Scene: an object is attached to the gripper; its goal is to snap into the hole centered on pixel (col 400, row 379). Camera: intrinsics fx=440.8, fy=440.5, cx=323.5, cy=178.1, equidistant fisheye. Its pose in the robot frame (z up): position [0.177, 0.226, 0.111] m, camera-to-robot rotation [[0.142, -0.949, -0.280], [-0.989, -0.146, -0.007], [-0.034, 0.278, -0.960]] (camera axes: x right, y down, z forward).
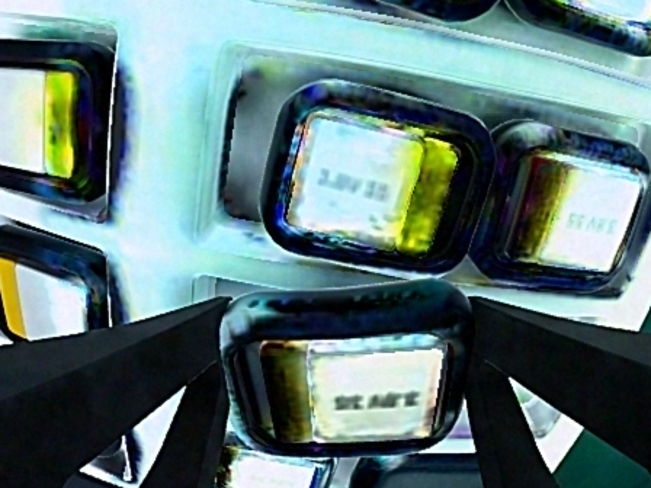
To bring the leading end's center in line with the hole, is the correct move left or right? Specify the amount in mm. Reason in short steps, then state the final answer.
Leading end at (343, 355), hole at (400, 379)
Gap along the axis ≈ 17.0 mm
Pushed straight in, it lands at (342, 311)
Its miss has a component of 50.6 px left
Scale that way ≈ 3.9 px/mm
Offset = 50.6 / 3.9 = 13.0 mm
Answer: Right, 13.0 mm

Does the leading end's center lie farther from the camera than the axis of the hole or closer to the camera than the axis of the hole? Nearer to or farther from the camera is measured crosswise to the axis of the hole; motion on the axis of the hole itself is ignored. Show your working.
Leading end at (343, 355), hole at (400, 379)
Gap along the axis ≈ 17.0 mm
Pushed straight in, it lands at (342, 311)
Its miss has a component of 74.0 px closer to the camera
Scale that way ≈ 2.98 px/mm
Offset = 74.0 / 2.98 = 24.8 mm
Answer: Closer

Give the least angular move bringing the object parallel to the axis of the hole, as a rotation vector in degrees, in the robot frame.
[-1, 0, 0]

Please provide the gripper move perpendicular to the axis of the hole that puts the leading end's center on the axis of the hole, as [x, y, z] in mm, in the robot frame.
[-20.4, -19.2, 0.0]

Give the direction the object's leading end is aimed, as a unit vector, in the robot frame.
[0.00, 0.01, -1.00]

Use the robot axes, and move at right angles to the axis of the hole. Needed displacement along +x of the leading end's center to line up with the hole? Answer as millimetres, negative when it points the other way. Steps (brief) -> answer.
Move right ≈ 13.0 mm, along [0.27, -0.96, 0.00]
Move farther from the camera ≈ 24.8 mm, along [-0.96, -0.27, 0.00]
x: 13.0 × 0.27 + 24.8 × -0.96 = -20.3 mm
Answer: -20.3

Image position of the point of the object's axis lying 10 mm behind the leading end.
(343, 387)

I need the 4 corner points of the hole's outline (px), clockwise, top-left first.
(185, 271), (611, 317), (548, 436), (188, 408)

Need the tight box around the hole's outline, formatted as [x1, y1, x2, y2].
[185, 271, 611, 436]

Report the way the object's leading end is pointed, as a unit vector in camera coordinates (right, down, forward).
[0.02, -0.28, 0.96]

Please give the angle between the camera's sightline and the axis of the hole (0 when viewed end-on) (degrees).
43°

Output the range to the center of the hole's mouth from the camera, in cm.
12.4 cm

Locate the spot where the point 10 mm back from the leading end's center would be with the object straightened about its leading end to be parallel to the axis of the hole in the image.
(343, 387)
